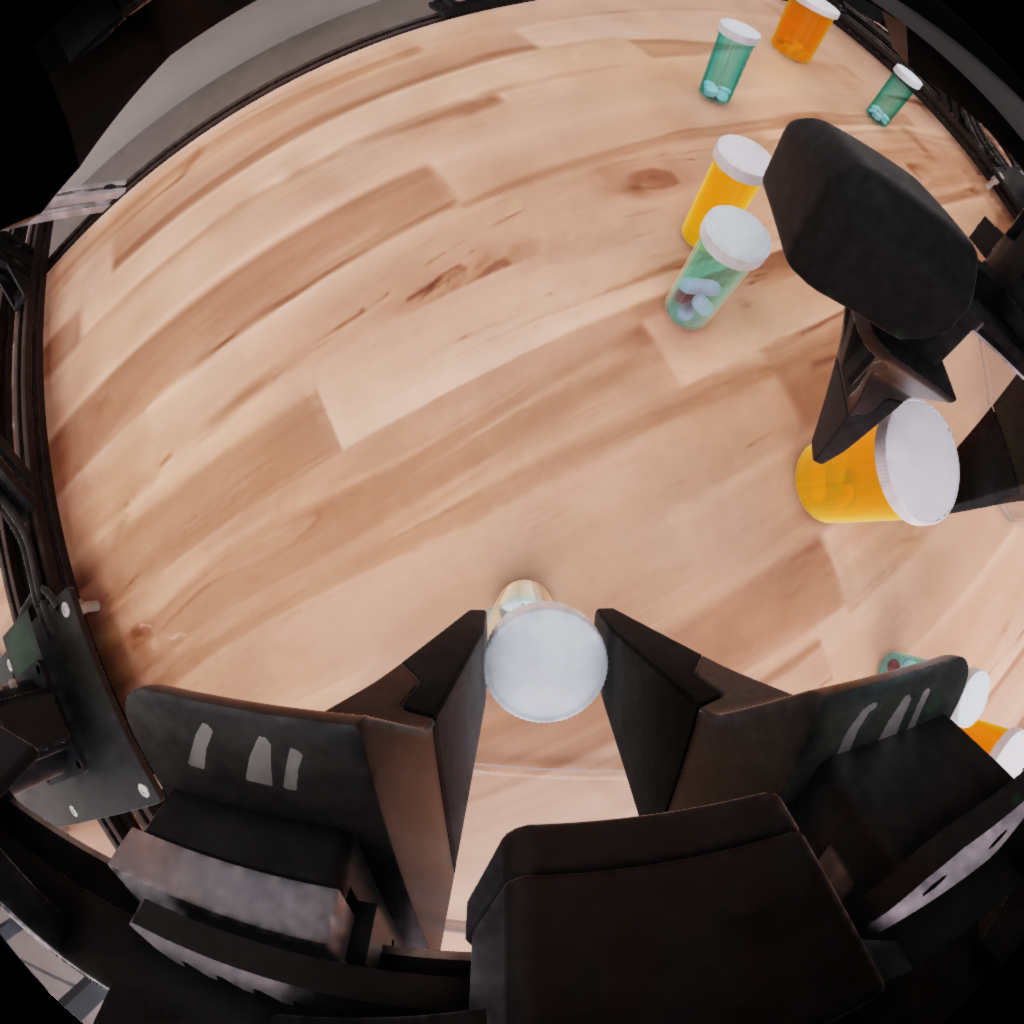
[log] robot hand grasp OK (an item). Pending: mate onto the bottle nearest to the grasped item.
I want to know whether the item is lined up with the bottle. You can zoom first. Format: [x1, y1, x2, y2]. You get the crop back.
[430, 510, 650, 730]
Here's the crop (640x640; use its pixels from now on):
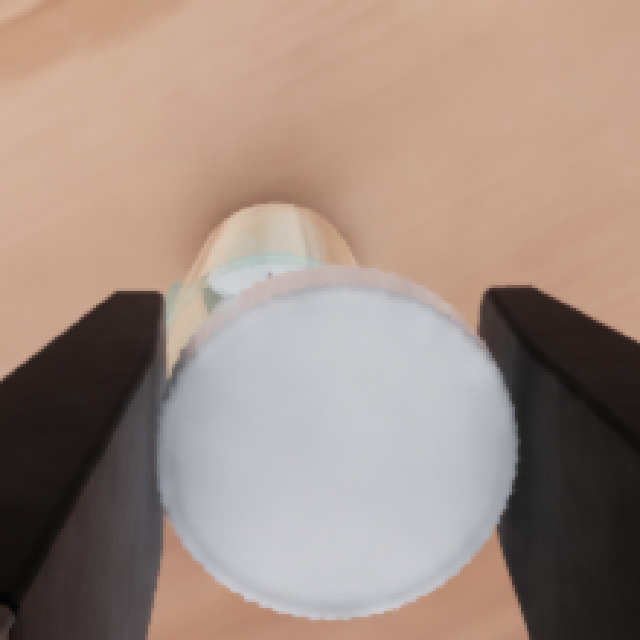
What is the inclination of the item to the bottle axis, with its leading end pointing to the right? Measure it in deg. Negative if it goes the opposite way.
-1
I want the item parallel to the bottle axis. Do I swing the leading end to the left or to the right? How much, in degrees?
Right, 1°
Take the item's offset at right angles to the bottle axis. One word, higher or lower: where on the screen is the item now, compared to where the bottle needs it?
higher
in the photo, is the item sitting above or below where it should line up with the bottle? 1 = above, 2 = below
1
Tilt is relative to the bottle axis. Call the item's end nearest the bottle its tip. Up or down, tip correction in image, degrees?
Down 5°
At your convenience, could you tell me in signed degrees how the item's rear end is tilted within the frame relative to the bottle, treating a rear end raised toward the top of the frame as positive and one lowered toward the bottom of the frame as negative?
-5°
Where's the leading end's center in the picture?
(333, 430)
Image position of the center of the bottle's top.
(274, 373)
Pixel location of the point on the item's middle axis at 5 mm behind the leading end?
(337, 453)
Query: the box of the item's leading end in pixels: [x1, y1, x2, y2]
[159, 263, 505, 584]
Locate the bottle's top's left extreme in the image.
(151, 372)
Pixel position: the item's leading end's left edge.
(158, 430)
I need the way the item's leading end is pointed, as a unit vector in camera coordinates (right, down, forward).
[0.01, -0.02, 1.00]
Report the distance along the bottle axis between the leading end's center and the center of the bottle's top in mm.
Can't tell exactly from nearly end-on: about 21 to 35 mm. A side view would settle it.
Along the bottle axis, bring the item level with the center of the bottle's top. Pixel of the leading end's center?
(322, 366)
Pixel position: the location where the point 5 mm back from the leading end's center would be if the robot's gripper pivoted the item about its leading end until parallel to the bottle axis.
(336, 448)
